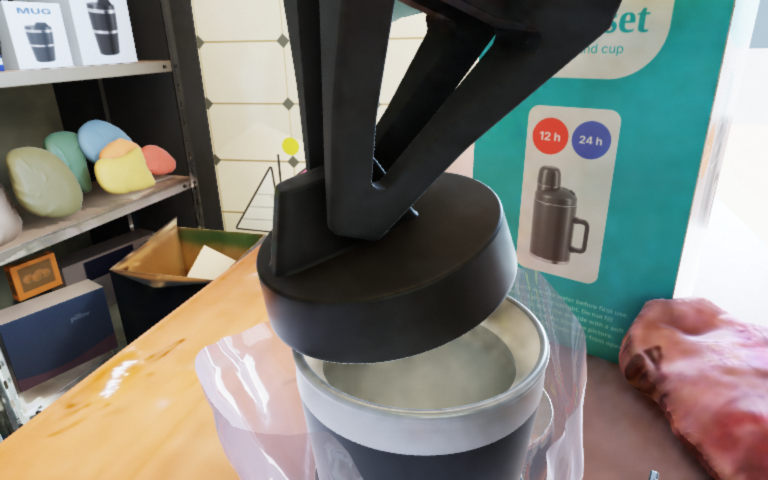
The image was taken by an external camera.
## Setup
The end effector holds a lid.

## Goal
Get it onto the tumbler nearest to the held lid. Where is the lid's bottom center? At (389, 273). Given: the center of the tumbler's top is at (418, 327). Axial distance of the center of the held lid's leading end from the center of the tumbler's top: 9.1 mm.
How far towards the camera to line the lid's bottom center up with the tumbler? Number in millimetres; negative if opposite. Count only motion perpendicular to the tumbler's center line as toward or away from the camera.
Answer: 15.4

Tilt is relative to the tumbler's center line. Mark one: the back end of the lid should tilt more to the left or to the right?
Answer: right

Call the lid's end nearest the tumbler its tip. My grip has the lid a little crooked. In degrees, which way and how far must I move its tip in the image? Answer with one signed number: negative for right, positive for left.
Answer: 12°

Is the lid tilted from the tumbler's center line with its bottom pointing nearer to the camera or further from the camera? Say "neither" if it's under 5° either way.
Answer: Further

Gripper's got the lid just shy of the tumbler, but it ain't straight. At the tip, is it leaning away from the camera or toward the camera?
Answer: Away

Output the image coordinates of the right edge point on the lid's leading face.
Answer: (515, 252)

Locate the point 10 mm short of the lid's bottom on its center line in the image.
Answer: (381, 245)

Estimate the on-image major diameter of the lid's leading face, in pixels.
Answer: 254 px

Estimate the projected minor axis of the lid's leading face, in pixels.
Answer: 142 px

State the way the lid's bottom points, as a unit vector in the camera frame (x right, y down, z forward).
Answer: [0.22, 0.84, 0.49]

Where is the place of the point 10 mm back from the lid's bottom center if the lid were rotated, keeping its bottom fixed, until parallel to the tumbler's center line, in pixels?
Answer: (388, 242)

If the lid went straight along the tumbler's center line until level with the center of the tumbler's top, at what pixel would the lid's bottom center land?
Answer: (389, 300)
